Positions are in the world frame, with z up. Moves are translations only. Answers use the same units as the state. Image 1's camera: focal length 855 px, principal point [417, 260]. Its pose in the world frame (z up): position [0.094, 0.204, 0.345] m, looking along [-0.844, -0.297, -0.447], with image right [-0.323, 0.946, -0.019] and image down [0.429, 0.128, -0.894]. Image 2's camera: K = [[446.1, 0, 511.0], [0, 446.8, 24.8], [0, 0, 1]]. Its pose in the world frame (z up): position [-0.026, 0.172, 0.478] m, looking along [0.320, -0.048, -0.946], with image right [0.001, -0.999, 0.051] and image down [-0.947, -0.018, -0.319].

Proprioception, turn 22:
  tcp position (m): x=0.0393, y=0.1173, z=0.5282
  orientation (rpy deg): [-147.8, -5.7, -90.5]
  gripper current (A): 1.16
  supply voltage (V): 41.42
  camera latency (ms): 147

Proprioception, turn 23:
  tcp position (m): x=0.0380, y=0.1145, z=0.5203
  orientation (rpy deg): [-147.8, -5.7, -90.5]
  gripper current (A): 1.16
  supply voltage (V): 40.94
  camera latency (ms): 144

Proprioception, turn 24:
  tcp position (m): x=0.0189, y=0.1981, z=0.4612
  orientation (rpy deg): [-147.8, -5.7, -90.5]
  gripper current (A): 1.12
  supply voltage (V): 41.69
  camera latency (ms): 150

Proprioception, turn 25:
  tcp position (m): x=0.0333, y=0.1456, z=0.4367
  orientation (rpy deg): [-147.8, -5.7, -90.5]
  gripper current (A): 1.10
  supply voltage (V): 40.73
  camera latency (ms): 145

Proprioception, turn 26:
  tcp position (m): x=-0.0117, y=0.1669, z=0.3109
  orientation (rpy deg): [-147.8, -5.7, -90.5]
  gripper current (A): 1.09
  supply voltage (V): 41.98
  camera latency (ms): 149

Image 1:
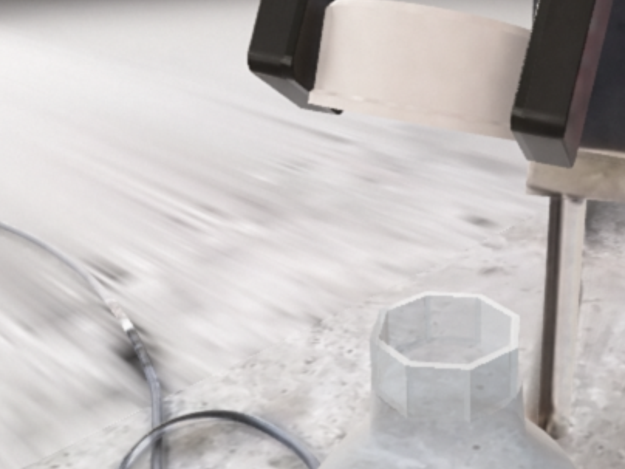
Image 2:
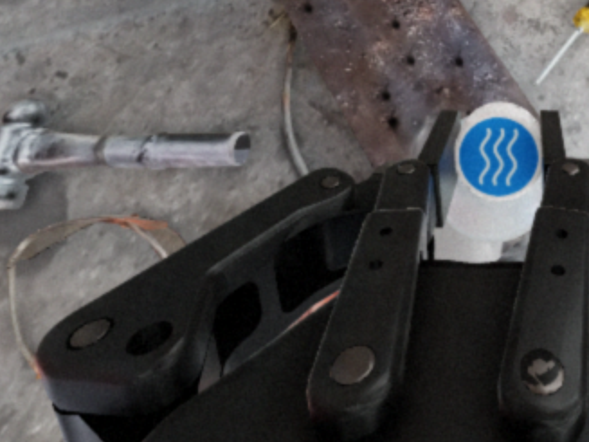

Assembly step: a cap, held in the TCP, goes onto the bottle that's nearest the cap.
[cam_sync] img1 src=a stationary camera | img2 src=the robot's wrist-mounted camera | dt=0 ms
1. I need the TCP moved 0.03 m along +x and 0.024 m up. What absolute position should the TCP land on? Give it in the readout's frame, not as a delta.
x=0.0183, y=0.1669, z=0.3349
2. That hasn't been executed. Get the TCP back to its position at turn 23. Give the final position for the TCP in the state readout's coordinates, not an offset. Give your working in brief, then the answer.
Now at x=-0.0117, y=0.1669, z=0.3109
Move by x=0.0497, y=-0.0524, z=0.2094
x: -0.0117 + 0.0497 = 0.0380
y: 0.1669 - 0.0524 = 0.1145
z: 0.3109 + 0.2094 = 0.5203
Final answer: x=0.0380, y=0.1145, z=0.5203
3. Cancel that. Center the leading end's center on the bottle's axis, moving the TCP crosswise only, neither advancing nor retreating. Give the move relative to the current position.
x=-0.0091, y=0.0005, z=0.0000
